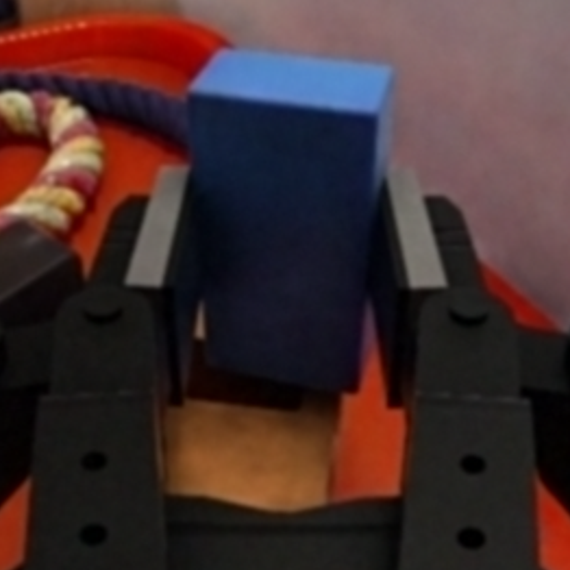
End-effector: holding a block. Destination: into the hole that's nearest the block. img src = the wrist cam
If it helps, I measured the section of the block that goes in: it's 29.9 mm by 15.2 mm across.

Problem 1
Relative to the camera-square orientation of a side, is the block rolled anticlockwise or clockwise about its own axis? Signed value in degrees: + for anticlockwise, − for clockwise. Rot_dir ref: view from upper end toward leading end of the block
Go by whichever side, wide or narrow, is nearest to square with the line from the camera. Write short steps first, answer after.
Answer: Across its leading end, its midline runs from [218, 341] to [367, 369]
Square to the camera, that would run from [214, 355] to [368, 354]
So it's rolled about 16° clockwise
Answer: -16
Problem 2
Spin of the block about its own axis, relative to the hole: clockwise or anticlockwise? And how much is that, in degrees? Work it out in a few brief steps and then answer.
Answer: Across its leading end, its midline runs from [218, 341] to [367, 369]
Matched to the hole, that would run from [215, 348] to [368, 362]
So it's rolled about 8° clockwise
Answer: Clockwise, 8 degrees
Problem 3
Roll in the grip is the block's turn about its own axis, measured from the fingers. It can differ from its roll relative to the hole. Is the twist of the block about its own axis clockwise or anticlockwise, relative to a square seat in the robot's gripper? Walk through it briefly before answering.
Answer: Across its leading end, its midline runs from [218, 341] to [367, 369]
Square in the fingers, that would run from [214, 355] to [368, 355]
So it's rolled about 15° clockwise
Answer: Clockwise
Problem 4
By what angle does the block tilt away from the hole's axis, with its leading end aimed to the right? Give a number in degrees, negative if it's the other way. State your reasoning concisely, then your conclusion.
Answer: Leading end at [291, 355]
50 mm back along its center line: [289, 134]
If it were straight, that would be at [297, 131]
The difference has a component of 7.8 px to the left
At about 6.29 px/mm, that's 7.8 / 6.29 = 1.2 mm
Its upper end leans asin(1.2 / 50) = 1° that way, so its leading end points to the right
Answer: 1
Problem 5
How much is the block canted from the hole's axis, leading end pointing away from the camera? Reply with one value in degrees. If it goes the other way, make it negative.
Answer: 1
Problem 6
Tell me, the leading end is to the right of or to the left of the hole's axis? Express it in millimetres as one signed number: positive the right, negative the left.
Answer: 12.6
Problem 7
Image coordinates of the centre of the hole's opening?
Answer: [226, 371]
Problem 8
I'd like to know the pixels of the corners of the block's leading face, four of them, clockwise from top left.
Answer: [230, 316], [375, 342], [359, 398], [205, 367]
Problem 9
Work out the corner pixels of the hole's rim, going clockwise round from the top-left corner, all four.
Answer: [159, 332], [311, 350], [301, 412], [137, 391]
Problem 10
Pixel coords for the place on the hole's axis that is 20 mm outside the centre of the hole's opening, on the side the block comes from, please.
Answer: [223, 295]
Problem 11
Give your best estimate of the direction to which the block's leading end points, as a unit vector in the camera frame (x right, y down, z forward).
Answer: [0.03, 0.88, 0.47]
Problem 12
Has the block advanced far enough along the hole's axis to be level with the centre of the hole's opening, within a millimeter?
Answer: No
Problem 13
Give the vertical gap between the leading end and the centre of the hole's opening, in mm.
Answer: 4.9 mm
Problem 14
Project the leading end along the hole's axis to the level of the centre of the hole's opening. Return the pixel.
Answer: [291, 373]
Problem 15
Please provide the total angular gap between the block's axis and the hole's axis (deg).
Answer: 2 degrees
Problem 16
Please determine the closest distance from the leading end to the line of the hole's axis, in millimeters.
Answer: 12.6 mm
